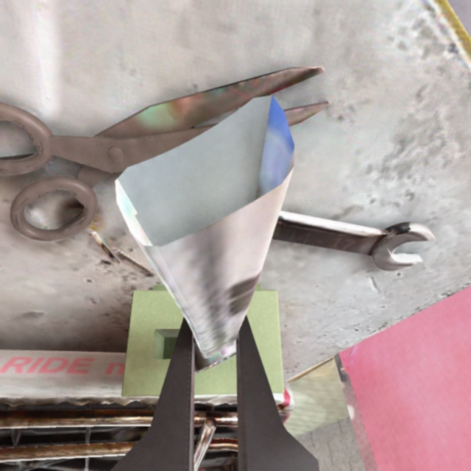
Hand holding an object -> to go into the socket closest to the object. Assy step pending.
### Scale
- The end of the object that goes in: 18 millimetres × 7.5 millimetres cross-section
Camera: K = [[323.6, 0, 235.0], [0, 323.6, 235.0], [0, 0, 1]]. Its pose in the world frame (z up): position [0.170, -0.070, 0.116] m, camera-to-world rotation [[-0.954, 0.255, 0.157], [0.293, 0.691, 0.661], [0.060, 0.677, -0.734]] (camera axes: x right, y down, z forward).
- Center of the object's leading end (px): (217, 351)
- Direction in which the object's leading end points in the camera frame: [-0.03, 0.42, 0.91]
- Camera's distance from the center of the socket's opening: 13.3 cm
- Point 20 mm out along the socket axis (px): (176, 337)
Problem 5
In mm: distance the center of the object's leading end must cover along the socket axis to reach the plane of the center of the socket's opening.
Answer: Can't tell exactly when looking along the axis: roughly 11 to 25 mm. A side view would help.
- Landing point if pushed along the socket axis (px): (216, 354)
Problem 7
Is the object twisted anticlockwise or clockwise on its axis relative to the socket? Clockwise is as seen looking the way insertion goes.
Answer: Anticlockwise
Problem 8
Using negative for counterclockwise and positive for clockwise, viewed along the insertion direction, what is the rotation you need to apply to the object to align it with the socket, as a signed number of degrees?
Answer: +25°
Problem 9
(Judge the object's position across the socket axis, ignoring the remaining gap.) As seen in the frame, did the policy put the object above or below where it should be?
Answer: Below
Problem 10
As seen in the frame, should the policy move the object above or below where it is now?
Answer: Above
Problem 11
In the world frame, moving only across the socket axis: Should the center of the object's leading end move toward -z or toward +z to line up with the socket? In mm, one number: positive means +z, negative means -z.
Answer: -4
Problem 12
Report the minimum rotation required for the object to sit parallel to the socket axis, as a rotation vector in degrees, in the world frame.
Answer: [-1, 0, -2]
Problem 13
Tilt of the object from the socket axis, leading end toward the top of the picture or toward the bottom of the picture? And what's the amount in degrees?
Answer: 1° down
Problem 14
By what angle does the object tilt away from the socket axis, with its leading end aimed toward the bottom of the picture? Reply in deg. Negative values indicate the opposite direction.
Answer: 1
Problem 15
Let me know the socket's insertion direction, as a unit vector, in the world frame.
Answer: [0.31, 0.86, -0.41]
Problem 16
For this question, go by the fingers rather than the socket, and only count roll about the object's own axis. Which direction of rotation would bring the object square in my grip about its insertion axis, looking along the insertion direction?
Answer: Clockwise
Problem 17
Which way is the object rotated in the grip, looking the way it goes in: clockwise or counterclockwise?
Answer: counterclockwise
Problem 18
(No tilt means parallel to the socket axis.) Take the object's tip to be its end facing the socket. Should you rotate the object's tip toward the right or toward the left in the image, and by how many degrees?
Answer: Toward the left, 2°
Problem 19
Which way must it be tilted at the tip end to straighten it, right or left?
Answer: left
